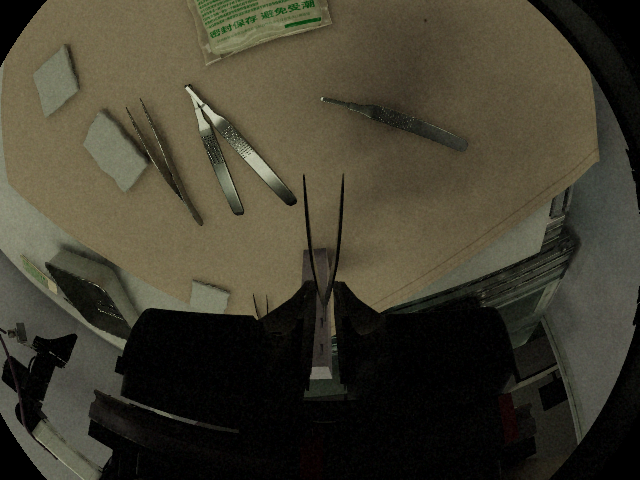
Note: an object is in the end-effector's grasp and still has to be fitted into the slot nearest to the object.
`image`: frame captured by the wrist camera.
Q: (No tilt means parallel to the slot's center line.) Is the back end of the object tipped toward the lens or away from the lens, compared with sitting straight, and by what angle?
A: Toward the lens, 11°
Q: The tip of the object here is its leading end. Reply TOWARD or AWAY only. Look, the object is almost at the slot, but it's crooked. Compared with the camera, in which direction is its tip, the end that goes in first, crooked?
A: AWAY
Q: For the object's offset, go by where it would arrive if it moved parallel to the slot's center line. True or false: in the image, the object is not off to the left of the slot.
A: True
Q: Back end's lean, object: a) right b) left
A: a
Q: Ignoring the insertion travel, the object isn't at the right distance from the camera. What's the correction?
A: Move it farther from the camera.
